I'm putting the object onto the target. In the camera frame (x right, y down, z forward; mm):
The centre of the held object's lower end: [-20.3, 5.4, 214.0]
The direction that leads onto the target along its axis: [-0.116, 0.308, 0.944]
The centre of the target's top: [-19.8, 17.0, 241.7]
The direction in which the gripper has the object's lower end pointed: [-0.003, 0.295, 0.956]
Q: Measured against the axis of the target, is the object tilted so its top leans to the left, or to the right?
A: Left
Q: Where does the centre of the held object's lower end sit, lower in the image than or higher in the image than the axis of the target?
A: Higher
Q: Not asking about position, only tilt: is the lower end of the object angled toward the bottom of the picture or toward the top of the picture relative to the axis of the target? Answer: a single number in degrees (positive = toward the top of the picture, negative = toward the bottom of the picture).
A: +0.9
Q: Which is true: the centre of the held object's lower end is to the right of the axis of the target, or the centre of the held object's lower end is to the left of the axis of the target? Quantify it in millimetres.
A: Left, 3.9 mm
